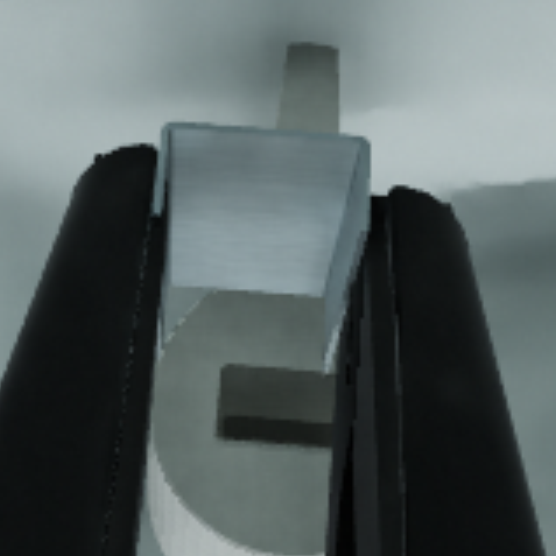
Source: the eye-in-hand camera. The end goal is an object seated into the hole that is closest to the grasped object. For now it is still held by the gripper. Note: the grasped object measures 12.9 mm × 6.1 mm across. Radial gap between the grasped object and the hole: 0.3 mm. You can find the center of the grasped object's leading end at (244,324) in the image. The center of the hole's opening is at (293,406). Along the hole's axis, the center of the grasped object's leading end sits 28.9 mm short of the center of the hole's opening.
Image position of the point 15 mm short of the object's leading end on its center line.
(253,255)

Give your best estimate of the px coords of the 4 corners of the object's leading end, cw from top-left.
(161,278), (331,291), (328,371), (154,358)

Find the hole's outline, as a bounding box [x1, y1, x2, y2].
[214, 362, 369, 451]

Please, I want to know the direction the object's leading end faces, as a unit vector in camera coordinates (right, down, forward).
[-0.05, 0.53, 0.84]

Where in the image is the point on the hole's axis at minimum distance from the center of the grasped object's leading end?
(322,306)

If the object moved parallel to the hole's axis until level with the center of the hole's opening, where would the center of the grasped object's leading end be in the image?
(227,422)

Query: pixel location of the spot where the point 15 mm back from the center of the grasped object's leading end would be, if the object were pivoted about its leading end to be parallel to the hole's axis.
(256,256)

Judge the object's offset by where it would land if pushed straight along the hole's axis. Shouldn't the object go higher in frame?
Yes

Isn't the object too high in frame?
No

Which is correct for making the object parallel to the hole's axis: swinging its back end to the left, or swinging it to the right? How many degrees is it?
0.7° right

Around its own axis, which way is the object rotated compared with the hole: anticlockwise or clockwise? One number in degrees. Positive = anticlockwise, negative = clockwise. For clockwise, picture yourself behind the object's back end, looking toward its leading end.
0.3

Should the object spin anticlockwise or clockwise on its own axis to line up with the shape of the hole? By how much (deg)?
0.3° clockwise
